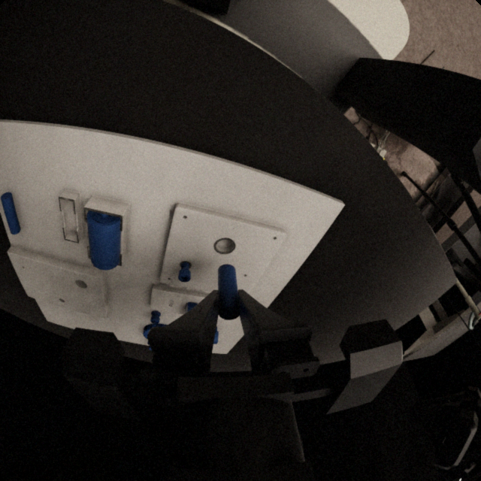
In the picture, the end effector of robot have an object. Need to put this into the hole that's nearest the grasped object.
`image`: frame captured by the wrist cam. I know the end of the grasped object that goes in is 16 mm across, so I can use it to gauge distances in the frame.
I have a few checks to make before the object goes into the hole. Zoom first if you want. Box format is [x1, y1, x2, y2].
[160, 200, 310, 350]
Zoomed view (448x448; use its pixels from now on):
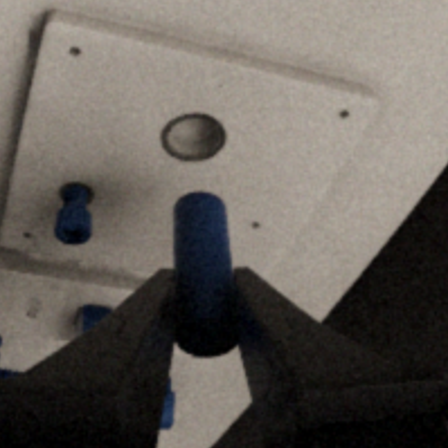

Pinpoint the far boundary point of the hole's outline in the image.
(194, 156)

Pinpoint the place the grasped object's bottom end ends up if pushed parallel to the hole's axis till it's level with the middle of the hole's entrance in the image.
(193, 137)

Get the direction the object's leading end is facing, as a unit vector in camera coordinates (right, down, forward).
[-0.08, -0.55, 0.83]

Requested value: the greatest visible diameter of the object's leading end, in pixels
53

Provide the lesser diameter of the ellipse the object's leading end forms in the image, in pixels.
40

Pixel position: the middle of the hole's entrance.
(193, 138)

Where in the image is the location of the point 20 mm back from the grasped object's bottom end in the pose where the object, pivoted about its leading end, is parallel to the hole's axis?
(204, 264)

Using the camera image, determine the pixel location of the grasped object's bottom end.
(199, 210)

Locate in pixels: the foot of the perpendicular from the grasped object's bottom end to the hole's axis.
(199, 211)

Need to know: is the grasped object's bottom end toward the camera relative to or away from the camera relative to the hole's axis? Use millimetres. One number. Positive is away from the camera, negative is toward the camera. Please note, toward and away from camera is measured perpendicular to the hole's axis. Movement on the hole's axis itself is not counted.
-0.3

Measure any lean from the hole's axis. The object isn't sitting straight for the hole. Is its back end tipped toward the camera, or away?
Toward

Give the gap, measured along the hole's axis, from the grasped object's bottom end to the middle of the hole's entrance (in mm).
32.5

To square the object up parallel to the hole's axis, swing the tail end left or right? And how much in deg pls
1° right

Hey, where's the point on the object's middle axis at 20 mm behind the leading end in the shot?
(202, 257)
